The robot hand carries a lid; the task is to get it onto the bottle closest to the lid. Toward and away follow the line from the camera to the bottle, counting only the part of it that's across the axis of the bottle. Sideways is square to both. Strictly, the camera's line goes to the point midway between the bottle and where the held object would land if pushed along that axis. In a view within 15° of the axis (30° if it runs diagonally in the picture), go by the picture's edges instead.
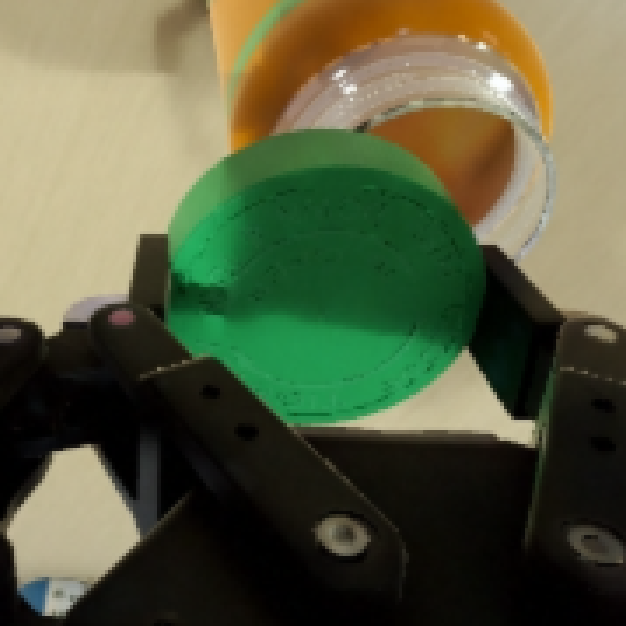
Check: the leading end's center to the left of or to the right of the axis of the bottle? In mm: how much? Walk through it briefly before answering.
Leading end at (308, 265), bottle at (423, 216)
Gap along the axis ≈ 7.6 mm
Pushed straight on, it lands at (303, 246)
Its miss has a component of 122.6 px to the left
Scale that way ≈ 4.22 px/mm
Offset = 122.6 / 4.22 = 29.1 mm
Final answer: 29.1 mm left
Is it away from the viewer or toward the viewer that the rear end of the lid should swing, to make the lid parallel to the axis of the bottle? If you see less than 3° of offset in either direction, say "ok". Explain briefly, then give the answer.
If it were straight, the lid would be seen about 40° from end-on
It's seen about 36° from end-on
Its rear end leans 40 - 36 = 4° toward the viewer, so its leading end points away from the viewer
Final answer: Away
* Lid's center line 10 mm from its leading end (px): (315, 290)
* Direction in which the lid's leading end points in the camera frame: [0.00, -0.52, 0.86]
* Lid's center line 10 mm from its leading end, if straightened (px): (316, 292)
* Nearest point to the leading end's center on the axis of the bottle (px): (433, 235)
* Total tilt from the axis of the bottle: 4°
